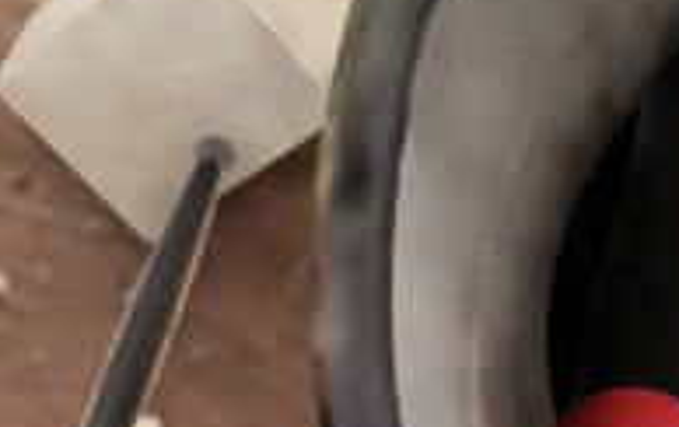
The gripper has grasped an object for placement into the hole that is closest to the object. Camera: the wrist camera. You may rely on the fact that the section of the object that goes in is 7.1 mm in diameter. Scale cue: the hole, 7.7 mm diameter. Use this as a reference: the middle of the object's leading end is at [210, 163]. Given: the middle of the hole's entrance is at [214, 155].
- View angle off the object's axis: 35°
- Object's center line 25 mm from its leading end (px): [178, 245]
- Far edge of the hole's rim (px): [207, 172]
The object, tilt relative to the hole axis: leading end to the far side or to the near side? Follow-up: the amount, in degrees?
2° to the far side
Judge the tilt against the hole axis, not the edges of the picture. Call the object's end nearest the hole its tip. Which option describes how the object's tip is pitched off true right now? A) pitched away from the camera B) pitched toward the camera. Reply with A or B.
A
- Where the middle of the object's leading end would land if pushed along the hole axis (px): [211, 162]
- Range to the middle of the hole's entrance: 27.2 cm
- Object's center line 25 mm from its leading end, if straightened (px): [177, 250]
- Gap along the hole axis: 0.2 mm
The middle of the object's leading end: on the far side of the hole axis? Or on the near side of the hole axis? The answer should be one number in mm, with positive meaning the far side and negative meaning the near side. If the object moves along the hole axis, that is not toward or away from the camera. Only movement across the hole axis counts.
1.7
